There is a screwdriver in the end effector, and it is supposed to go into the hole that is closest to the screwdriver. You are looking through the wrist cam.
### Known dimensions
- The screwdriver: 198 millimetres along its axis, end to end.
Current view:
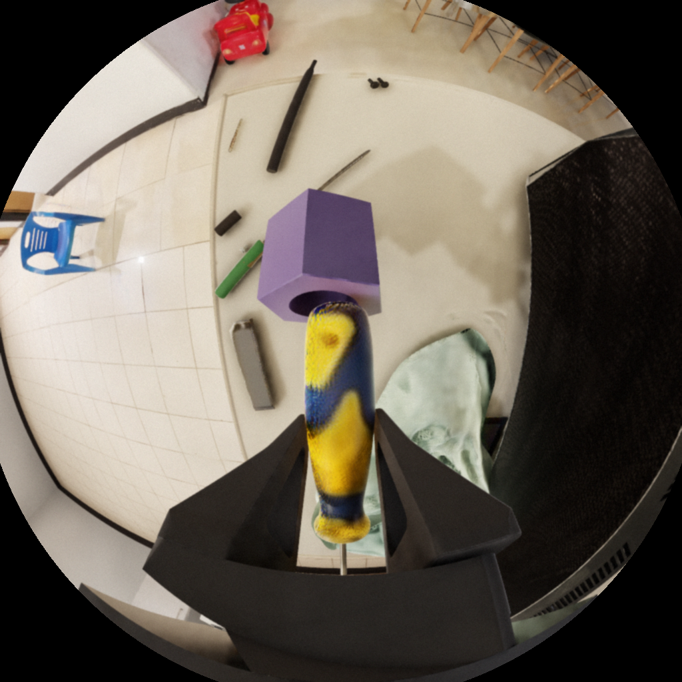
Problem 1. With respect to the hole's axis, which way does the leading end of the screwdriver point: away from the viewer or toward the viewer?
Toward
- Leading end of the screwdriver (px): (338, 306)
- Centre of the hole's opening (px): (323, 306)
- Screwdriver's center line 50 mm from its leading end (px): (340, 418)
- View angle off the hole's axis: 68°
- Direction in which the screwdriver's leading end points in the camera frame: [-0.02, -0.98, 0.17]
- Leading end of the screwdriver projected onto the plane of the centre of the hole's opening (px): (338, 304)
